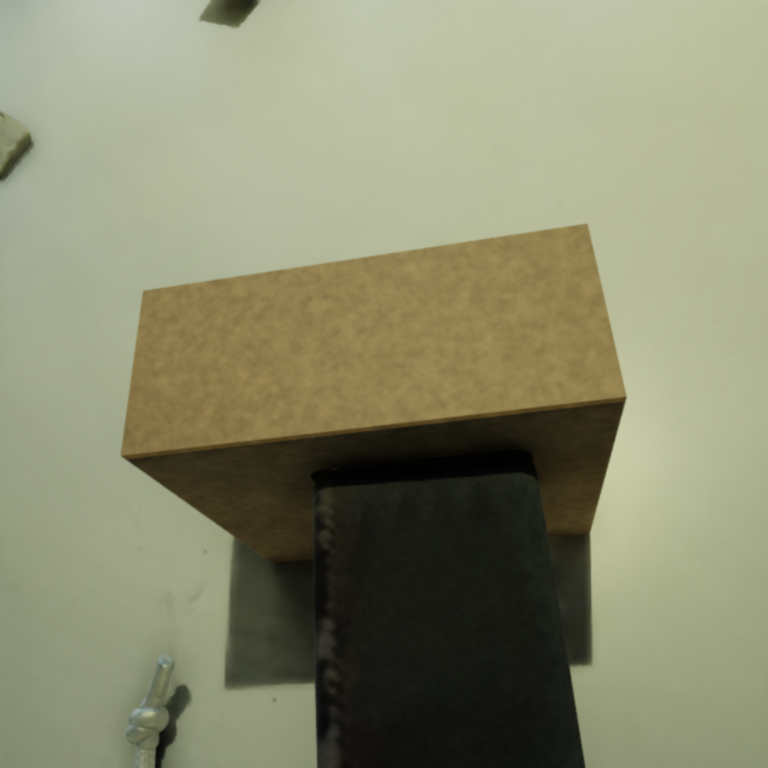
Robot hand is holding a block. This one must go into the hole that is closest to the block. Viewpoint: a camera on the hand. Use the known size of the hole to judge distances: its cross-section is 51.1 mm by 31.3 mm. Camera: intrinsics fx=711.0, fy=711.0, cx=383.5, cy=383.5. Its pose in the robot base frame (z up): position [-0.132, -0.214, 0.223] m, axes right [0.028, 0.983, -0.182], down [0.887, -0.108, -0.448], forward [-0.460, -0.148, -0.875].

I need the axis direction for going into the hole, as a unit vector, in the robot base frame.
[-1.00, -0.02, 0.00]
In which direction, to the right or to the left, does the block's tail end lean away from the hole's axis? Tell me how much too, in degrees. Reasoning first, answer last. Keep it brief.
Leading end at (426, 477)
50 mm back along its center line: (447, 712)
If it were straight, that would be at (444, 712)
The difference has a component of 2.7 px to the right
At about 4.96 px/mm, that's 2.7 / 4.96 = 0.5 mm
Its tail end leans asin(0.5 / 50) = 1° that way, so its leading end points to the left
Answer: Right, 1°
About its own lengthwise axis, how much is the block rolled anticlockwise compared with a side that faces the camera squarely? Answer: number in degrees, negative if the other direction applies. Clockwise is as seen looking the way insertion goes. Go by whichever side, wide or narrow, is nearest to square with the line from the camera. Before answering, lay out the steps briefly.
Across its leading end, its midline runs from (329, 487) to (526, 466)
Square to the camera, that would run from (328, 485) to (526, 469)
So it's rolled about 4° anticlockwise
Answer: 4
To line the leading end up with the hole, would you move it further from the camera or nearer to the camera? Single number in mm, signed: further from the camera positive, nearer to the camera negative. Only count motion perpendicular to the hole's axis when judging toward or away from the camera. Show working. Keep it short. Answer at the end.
Leading end at (426, 477), hole at (427, 482)
Gap along the axis ≈ 0.1 mm
Pushed straight in, it lands at (426, 477)
Its miss has a component of 5.3 px nearer to the camera
Scale that way ≈ 1.44 px/mm
Offset = 5.3 / 1.44 = 3.7 mm
Answer: 3.7
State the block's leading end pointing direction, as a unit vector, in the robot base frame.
[-1.00, -0.03, 0.01]
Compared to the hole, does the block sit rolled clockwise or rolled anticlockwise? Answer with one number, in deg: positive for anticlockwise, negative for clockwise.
-1
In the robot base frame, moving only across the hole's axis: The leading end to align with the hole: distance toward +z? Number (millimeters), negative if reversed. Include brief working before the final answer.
Move to the right ≈ 0.1 mm, along [-0.02, 0.99, -0.10]
Move further from the camera ≈ 3.7 mm, along [0.00, -0.10, -0.99]
z: 0.1 × -0.1 + 3.7 × -0.99 = -3.7 mm
Answer: -3.7
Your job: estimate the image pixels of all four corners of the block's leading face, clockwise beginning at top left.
(315, 468), (527, 444), (525, 485), (341, 504)
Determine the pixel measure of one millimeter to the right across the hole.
4.2
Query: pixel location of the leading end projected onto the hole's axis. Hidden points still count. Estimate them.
(427, 482)
